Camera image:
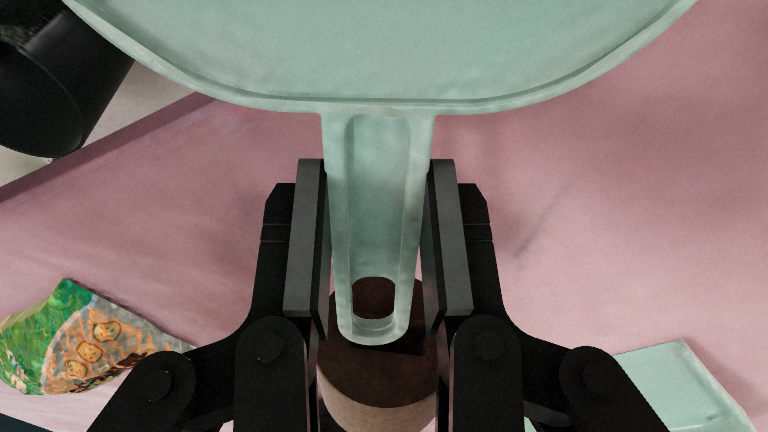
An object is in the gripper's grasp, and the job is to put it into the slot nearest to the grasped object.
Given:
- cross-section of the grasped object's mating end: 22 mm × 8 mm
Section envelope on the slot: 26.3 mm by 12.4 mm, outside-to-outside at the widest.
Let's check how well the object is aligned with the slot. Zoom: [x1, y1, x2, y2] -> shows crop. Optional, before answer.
[160, 72, 520, 432]
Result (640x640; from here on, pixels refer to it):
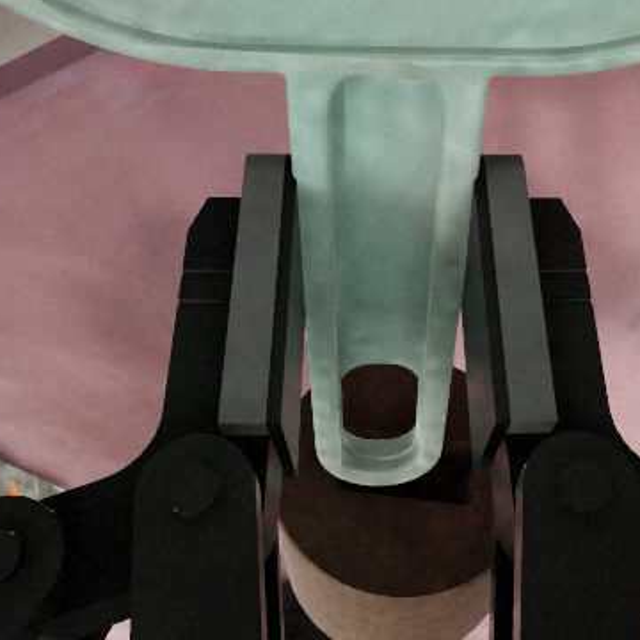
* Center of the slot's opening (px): (402, 464)
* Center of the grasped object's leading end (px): (378, 470)
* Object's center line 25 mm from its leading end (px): (380, 374)
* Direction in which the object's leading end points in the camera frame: [-0.03, 0.77, 0.63]
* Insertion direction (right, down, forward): [-0.03, 0.64, 0.76]
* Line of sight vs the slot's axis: 26°
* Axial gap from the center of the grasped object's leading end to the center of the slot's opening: 2 mm
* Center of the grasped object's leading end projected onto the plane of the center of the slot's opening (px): (378, 474)
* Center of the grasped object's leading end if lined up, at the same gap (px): (402, 460)

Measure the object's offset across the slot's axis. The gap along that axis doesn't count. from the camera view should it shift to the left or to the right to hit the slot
to the right

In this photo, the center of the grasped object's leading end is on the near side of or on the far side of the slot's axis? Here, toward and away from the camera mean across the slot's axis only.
Near side

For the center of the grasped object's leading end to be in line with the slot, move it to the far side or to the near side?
Far side

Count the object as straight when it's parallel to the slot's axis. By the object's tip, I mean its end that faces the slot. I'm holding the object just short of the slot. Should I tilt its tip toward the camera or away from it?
Away from the camera.

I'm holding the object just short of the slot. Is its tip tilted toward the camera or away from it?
Toward the camera.

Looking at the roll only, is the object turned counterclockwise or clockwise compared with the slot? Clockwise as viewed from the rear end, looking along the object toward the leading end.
Counterclockwise
